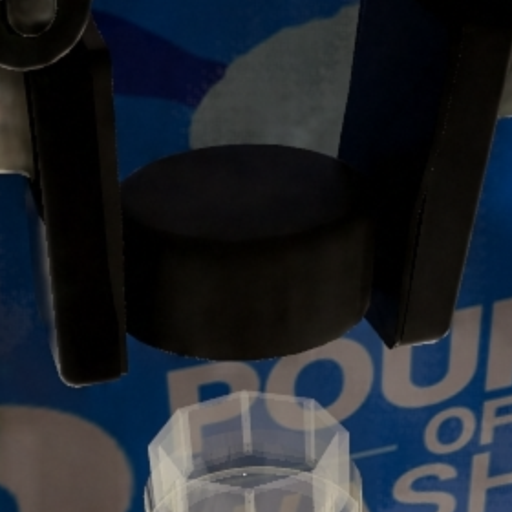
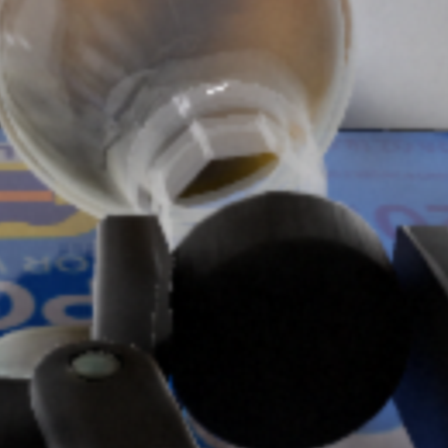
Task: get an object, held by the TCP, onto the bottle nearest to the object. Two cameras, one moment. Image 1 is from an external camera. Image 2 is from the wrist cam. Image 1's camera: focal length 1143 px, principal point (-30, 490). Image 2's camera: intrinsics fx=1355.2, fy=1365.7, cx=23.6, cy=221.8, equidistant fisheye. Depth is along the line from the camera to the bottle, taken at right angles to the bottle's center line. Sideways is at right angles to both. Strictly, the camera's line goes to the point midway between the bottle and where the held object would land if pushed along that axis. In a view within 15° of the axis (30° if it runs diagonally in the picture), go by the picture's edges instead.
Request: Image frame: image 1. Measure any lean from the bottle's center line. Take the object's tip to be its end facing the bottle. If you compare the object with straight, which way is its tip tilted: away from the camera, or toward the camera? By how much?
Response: Away from the camera, 2 degrees

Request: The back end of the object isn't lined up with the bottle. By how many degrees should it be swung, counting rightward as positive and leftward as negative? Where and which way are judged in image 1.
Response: -4°

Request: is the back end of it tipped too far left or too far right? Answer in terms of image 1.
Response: right
